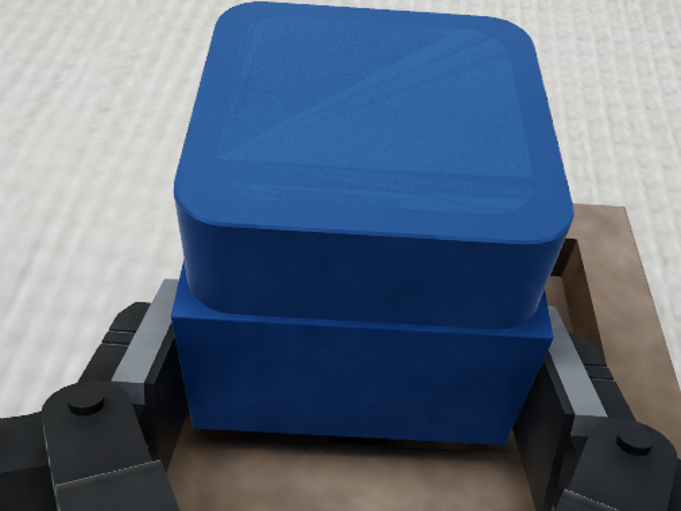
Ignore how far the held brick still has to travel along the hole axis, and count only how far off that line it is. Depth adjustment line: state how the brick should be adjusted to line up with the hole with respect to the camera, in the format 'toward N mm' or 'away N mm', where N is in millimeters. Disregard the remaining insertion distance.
away 8.1 mm

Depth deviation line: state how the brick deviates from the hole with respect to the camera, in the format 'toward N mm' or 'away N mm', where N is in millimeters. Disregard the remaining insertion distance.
toward 8.1 mm

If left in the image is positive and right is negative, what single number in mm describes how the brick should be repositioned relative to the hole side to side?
-26.7 mm

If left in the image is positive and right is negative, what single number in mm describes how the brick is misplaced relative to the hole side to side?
+26.7 mm

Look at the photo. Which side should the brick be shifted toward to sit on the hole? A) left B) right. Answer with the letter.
B
